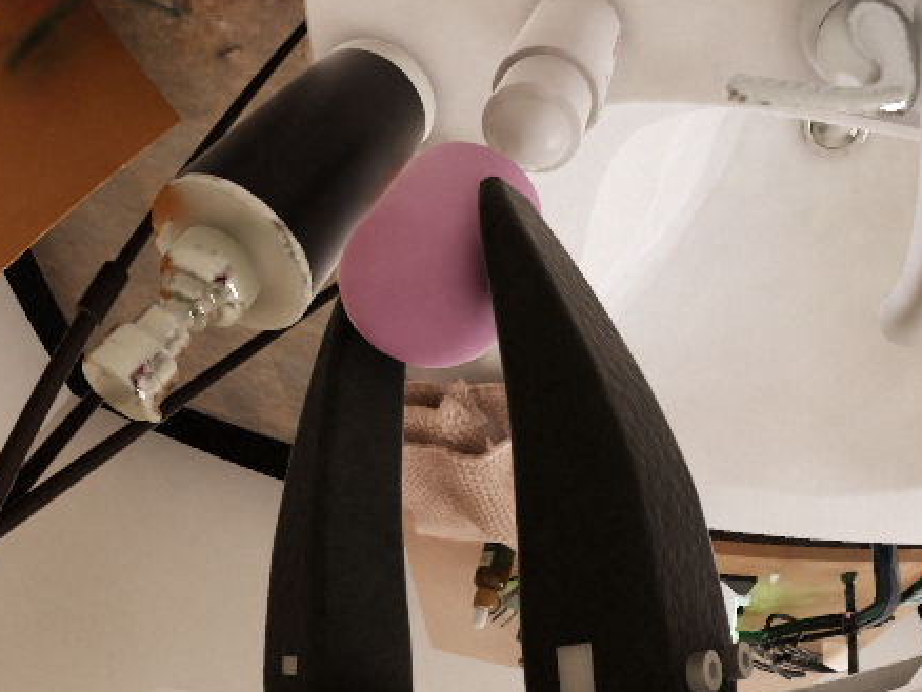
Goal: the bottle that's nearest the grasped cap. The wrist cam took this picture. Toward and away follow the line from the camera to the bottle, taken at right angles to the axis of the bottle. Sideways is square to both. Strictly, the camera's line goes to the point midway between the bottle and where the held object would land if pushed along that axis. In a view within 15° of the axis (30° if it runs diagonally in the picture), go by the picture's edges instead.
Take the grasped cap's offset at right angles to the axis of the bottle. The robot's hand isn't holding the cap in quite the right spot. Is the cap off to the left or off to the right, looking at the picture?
It's off to the left.
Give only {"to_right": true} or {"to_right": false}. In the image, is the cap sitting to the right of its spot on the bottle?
{"to_right": false}
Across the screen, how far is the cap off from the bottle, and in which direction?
5.7 mm to the left
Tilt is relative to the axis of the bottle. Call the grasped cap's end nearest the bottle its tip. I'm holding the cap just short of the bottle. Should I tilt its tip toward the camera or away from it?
Toward the camera.
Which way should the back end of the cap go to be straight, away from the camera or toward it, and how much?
Away from the camera, 6 degrees.
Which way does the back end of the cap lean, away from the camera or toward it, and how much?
Toward the camera, 6 degrees.
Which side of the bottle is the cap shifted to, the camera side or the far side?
The far side, 2.5 mm.
